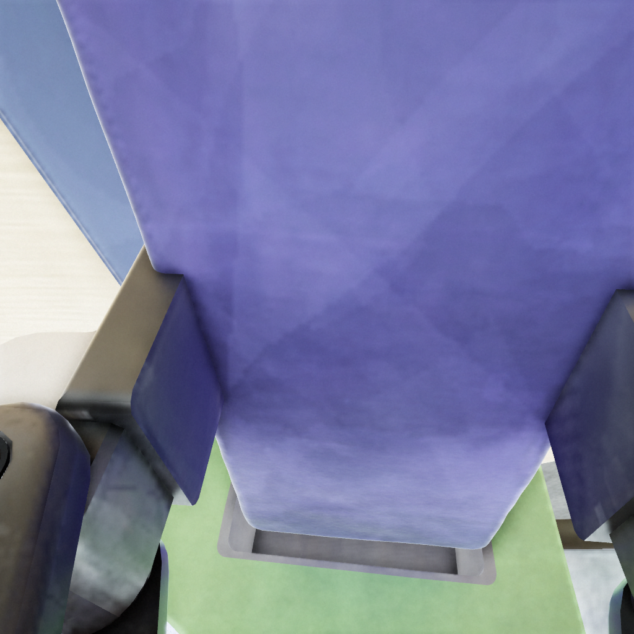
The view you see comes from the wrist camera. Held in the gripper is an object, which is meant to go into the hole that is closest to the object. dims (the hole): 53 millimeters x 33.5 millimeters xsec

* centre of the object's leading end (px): x=365, y=475
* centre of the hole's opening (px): x=354, y=484
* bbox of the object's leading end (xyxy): [254, 414, 477, 553]
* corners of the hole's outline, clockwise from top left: x=255, y=415, x=464, y=428, x=486, y=577, x=223, y=551
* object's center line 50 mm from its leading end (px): x=377, y=317
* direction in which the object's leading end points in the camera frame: [0.04, 0.72, 0.70]
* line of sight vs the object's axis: 27°
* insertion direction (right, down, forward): [0.05, 0.72, 0.69]
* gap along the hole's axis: 2.1 mm
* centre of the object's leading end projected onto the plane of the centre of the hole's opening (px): x=364, y=479
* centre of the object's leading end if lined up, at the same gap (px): x=354, y=480
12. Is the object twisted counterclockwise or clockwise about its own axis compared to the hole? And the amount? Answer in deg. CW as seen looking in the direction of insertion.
0°
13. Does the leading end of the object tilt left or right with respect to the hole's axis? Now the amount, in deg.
left, 1°
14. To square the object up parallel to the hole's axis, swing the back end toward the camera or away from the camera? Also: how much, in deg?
0°
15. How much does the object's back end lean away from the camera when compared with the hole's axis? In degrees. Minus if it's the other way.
0
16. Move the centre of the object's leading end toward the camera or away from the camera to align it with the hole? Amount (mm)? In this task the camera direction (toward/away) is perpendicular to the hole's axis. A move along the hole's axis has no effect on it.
toward, 1.5 mm
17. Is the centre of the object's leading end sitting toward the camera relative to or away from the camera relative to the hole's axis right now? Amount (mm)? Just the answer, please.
away, 1.5 mm
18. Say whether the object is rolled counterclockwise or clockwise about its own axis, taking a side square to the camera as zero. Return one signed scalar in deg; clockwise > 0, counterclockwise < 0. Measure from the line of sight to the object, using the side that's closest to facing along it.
-3
